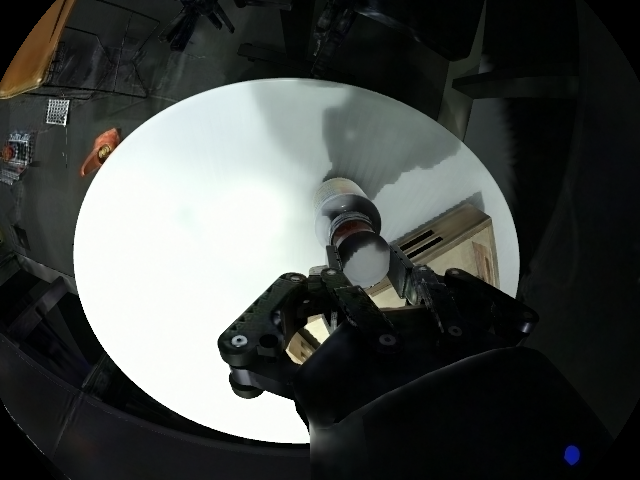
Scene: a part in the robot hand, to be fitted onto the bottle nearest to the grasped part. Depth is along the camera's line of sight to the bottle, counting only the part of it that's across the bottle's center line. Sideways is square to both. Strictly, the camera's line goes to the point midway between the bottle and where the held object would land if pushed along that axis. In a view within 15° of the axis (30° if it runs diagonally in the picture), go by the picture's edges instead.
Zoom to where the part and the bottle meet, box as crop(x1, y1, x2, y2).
crop(300, 200, 410, 310)
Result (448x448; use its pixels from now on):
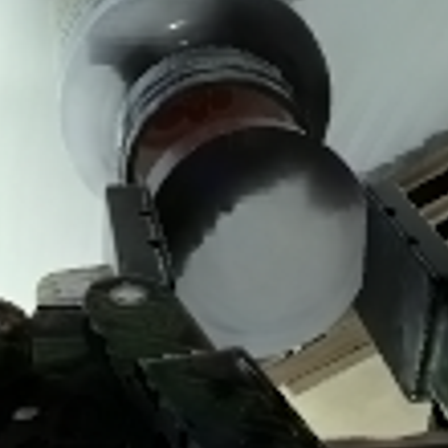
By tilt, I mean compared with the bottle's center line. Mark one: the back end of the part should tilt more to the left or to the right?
left
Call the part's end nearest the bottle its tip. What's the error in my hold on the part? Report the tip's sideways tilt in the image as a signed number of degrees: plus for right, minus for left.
-7°
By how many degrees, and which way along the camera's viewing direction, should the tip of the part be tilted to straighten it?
16° toward the camera
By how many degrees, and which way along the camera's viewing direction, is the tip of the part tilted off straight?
16° away from the camera
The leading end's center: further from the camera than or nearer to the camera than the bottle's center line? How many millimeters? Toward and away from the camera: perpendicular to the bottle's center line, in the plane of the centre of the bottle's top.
7.8 mm further
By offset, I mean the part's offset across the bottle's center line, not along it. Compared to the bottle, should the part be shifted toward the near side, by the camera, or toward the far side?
Toward the near side, 7.8 mm.
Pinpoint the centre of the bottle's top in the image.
(221, 169)
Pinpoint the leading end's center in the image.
(245, 230)
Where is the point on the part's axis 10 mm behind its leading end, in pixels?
(258, 243)
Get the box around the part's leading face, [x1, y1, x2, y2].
[132, 117, 354, 338]
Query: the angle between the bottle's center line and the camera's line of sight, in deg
29
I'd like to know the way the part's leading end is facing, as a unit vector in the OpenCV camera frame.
[-0.05, -0.15, 0.99]
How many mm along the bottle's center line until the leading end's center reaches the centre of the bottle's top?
9.6 mm
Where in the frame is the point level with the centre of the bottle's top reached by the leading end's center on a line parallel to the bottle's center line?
(235, 204)
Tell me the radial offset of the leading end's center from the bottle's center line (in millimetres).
7.8
